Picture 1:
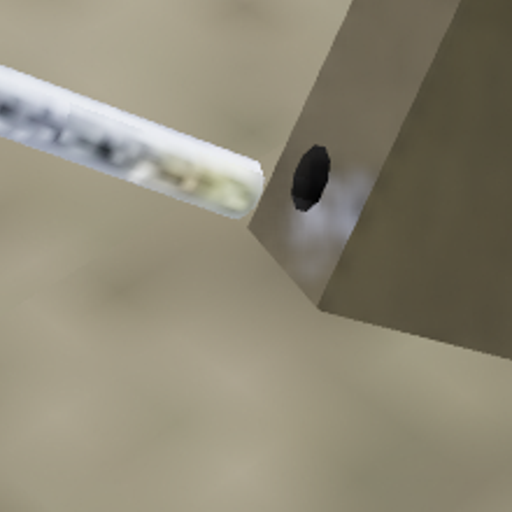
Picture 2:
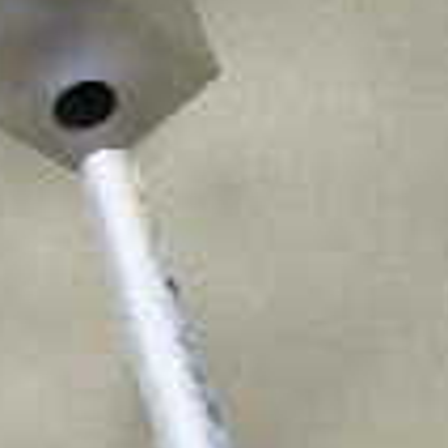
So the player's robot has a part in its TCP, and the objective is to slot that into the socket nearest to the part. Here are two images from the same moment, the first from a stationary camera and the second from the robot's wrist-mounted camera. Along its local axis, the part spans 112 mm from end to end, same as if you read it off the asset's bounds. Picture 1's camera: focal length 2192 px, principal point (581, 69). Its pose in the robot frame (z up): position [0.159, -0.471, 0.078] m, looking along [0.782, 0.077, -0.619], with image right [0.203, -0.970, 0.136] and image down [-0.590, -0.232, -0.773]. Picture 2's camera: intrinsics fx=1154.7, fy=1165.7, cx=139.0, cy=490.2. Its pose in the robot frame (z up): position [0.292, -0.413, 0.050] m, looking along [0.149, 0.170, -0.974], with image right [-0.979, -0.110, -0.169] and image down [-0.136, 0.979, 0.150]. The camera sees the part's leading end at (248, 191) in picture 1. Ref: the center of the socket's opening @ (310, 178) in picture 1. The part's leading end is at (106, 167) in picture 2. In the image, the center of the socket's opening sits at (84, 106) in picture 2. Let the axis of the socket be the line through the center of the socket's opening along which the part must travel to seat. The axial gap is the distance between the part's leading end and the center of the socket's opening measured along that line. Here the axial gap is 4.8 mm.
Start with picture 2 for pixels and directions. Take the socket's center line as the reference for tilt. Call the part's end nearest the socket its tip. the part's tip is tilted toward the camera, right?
no
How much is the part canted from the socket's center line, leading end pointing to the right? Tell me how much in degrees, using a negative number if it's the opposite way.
+1.1
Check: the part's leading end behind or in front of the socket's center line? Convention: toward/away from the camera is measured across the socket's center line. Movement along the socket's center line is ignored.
Behind
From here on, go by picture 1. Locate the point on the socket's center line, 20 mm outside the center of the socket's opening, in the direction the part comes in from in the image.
(135, 126)
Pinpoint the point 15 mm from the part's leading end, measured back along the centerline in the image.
(121, 144)
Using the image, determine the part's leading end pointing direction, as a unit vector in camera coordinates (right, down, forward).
[0.73, 0.33, 0.60]
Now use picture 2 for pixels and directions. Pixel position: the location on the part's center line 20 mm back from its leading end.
(153, 319)
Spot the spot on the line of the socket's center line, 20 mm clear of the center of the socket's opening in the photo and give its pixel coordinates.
(138, 263)
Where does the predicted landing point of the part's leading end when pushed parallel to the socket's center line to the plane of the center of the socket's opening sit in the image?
(94, 131)
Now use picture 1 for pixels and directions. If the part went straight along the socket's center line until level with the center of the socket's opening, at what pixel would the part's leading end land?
(288, 202)
